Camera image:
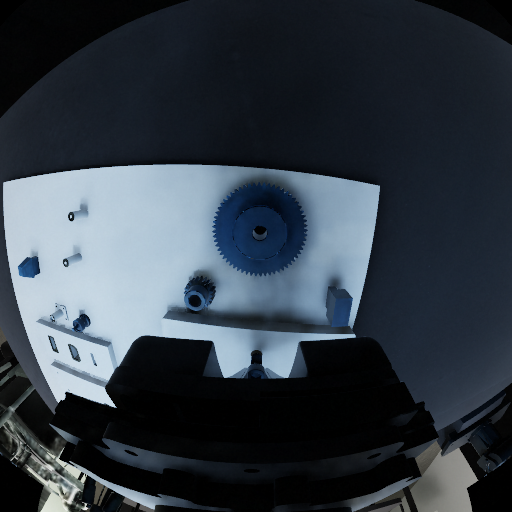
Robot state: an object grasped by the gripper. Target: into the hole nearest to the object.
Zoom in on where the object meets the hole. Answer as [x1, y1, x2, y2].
[220, 320, 320, 420]
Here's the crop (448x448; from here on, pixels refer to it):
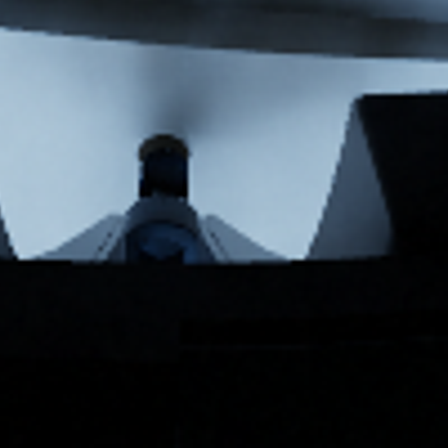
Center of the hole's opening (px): (163, 155)
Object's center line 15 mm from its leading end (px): (162, 211)
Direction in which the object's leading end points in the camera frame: [0.02, -0.08, 1.00]
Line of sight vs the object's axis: 29°
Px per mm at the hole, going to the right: 5.8
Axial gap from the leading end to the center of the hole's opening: 3.0 mm
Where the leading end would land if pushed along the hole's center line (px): (164, 156)

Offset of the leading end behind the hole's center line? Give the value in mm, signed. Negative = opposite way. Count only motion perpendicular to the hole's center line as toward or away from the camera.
0.2

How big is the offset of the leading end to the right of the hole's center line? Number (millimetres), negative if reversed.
0.2

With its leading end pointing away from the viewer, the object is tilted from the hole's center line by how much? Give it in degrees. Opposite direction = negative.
10
